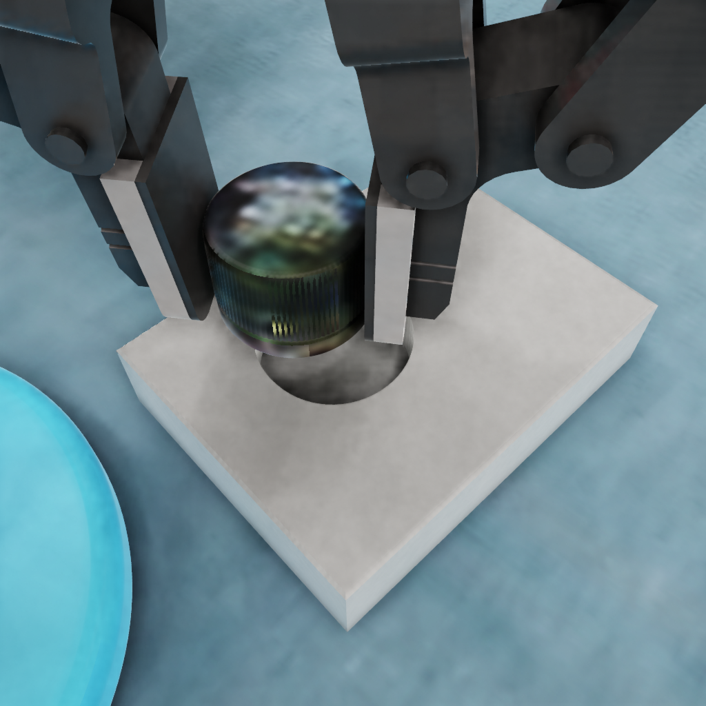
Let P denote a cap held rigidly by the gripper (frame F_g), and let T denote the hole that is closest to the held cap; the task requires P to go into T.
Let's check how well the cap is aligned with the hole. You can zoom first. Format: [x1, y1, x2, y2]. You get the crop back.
[160, 150, 560, 550]
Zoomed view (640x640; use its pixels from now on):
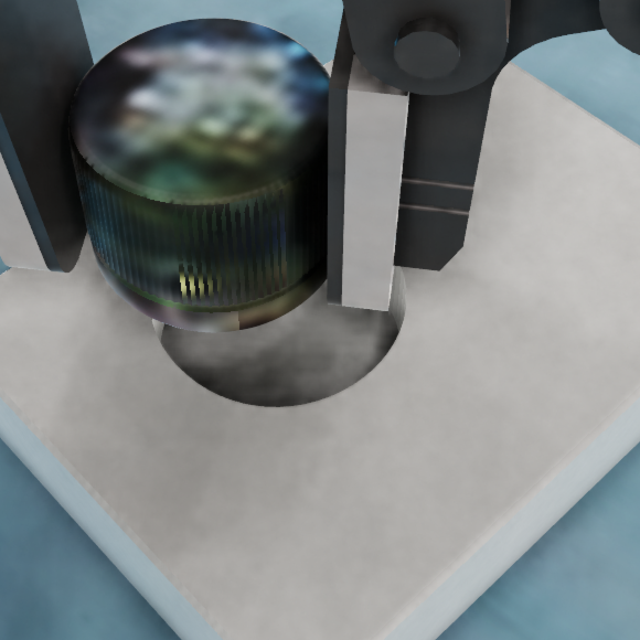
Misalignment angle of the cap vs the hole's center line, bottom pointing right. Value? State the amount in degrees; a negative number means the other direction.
-0.4
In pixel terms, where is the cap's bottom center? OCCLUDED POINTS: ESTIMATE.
(218, 233)
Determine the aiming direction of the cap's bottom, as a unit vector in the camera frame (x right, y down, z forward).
[0.00, 0.61, 0.79]
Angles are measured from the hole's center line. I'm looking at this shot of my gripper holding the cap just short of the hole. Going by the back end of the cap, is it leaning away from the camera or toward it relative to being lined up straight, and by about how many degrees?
Away from the camera, 2.1°
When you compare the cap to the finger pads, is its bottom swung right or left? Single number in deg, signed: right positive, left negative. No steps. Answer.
-0.2
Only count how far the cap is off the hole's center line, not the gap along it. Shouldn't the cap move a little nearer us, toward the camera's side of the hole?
Yes
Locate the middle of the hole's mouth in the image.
(277, 292)
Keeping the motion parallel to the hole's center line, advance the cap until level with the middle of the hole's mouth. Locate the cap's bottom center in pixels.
(223, 285)
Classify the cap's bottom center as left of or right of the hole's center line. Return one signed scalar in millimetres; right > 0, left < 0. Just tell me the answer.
-6.6
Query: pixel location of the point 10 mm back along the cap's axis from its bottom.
(212, 173)
